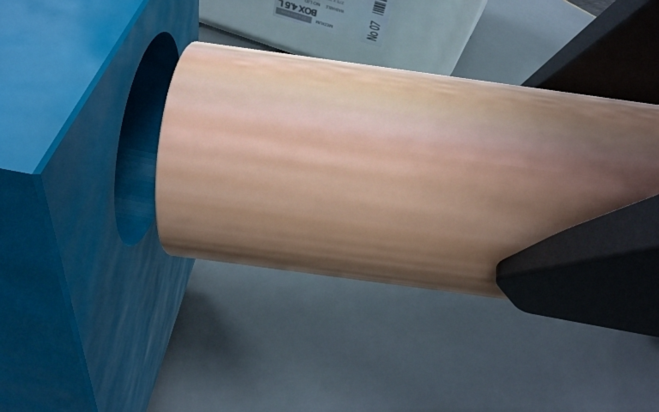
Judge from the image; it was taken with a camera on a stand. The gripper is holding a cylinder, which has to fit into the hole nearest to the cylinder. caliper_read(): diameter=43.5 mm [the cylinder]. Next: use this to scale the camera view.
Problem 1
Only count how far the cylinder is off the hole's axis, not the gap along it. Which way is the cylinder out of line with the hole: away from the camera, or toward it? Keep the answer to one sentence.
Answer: It is out of line toward the camera.

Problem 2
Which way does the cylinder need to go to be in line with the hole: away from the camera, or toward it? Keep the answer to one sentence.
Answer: It needs to go away from the camera.

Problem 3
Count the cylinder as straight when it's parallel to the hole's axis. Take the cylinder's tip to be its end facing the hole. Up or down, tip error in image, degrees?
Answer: Down 3°

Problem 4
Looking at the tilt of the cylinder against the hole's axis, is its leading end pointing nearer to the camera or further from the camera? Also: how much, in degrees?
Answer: 1° further
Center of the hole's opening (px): (151,140)
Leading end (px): (185,149)
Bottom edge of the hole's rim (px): (133,245)
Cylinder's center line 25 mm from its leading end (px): (306,166)
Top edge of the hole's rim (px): (170,34)
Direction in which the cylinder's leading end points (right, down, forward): [-0.99, -0.13, -0.02]
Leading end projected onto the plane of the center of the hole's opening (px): (147,142)
